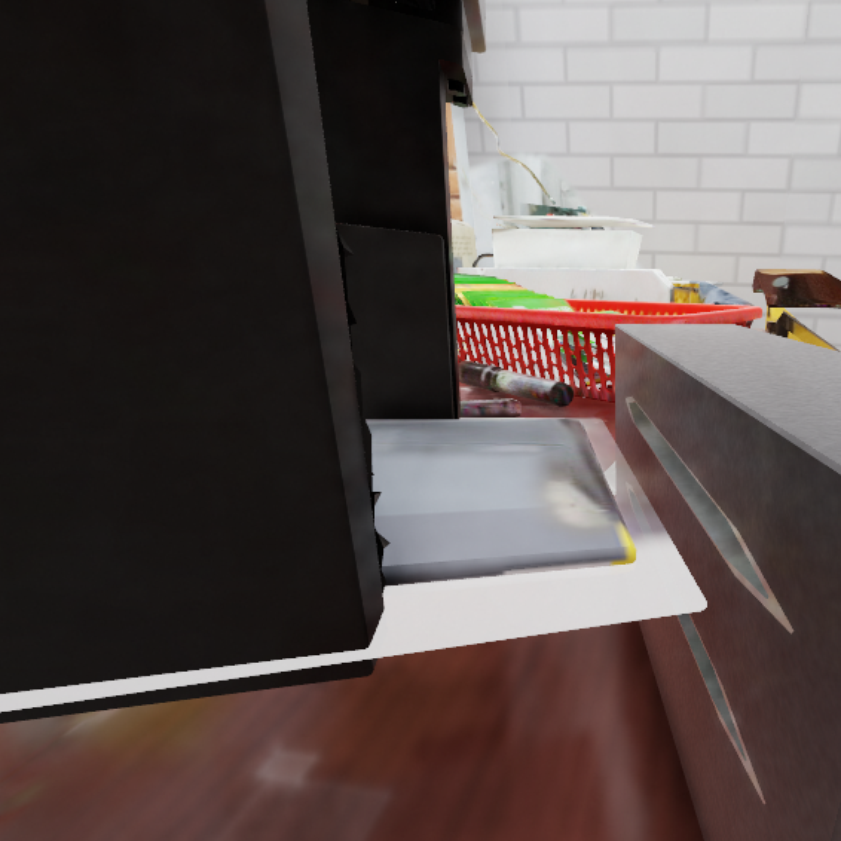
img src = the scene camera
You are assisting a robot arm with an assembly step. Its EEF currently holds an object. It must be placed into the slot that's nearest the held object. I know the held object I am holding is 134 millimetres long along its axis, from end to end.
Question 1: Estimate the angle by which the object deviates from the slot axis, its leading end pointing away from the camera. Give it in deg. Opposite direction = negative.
3
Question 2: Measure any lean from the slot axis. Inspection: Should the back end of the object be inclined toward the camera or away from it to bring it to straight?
The back end should be inclined 3° away from the camera.
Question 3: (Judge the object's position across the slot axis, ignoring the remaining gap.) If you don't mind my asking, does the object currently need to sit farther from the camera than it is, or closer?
closer
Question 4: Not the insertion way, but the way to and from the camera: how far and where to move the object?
5 mm closer to the camera
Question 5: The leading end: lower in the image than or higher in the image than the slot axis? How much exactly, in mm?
Lower, 3 mm
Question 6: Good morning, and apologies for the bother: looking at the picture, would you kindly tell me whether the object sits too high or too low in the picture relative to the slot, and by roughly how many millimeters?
Too low, by 3 mm
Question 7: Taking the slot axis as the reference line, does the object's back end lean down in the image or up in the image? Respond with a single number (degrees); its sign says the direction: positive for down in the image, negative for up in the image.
-1
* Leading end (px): (637, 475)
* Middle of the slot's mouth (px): (668, 459)
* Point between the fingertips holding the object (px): (347, 495)
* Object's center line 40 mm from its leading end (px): (418, 487)
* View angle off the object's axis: 76°
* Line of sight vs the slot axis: 75°
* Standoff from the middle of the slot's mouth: 5 mm
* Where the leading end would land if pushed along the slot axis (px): (663, 473)
